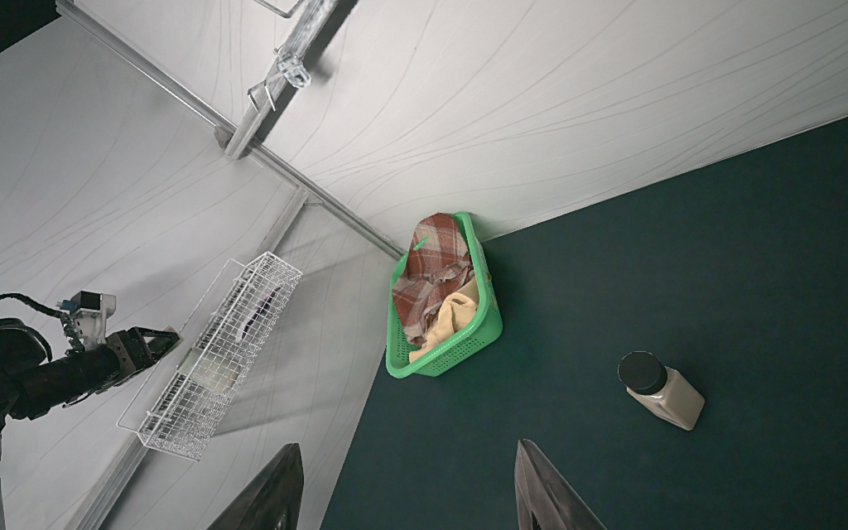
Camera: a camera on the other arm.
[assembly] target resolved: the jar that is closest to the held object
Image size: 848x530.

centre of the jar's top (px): (184, 358)
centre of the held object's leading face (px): (171, 349)
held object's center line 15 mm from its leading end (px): (164, 343)
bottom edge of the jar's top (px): (175, 371)
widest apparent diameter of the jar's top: 30 px
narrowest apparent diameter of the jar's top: 3 px
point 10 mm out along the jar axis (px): (178, 356)
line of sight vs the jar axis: 84 deg
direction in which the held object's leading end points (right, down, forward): [0.55, 0.77, 0.34]
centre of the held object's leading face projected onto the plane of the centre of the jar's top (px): (185, 355)
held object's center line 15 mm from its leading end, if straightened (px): (162, 345)
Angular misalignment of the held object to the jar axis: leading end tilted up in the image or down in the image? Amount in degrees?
18 deg down
